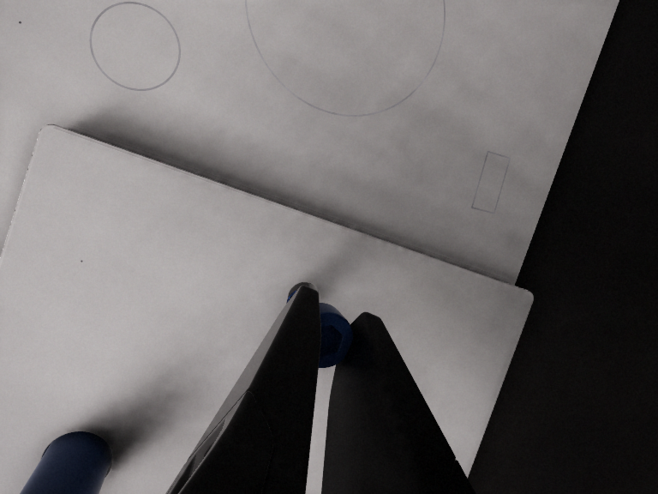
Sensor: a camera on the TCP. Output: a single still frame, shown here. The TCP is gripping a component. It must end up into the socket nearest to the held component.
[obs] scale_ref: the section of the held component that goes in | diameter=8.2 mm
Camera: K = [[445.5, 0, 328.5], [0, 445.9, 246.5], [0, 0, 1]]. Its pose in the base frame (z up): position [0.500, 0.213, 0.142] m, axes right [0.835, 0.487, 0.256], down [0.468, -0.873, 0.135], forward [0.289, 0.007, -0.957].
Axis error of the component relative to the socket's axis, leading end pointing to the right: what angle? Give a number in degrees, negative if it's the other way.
0

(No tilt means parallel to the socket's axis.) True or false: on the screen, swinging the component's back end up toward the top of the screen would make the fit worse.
False

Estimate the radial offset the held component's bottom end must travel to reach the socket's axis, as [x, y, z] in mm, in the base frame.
[1.2, 1.3, 0.0]

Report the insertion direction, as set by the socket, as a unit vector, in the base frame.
[0.00, 0.00, -1.00]

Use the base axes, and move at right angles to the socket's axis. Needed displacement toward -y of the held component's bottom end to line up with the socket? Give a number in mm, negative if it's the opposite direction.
-1.3

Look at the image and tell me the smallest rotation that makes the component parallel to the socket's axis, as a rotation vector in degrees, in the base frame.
[-1, -1, 0]

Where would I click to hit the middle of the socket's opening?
(304, 298)

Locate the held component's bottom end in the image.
(300, 302)

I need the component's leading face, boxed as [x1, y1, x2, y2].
[285, 288, 314, 317]

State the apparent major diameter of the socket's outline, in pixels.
32 px

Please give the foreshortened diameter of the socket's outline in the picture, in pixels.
30 px

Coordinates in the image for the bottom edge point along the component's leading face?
(300, 317)

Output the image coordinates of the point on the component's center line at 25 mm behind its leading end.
(322, 334)

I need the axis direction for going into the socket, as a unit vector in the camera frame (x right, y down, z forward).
[-0.26, -0.13, 0.96]

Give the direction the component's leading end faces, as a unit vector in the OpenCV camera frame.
[-0.26, -0.16, 0.95]

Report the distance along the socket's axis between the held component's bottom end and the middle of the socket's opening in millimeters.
3.1 mm

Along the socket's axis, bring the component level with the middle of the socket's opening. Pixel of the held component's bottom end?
(298, 300)

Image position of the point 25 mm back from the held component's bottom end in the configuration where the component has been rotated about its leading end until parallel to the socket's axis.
(322, 331)
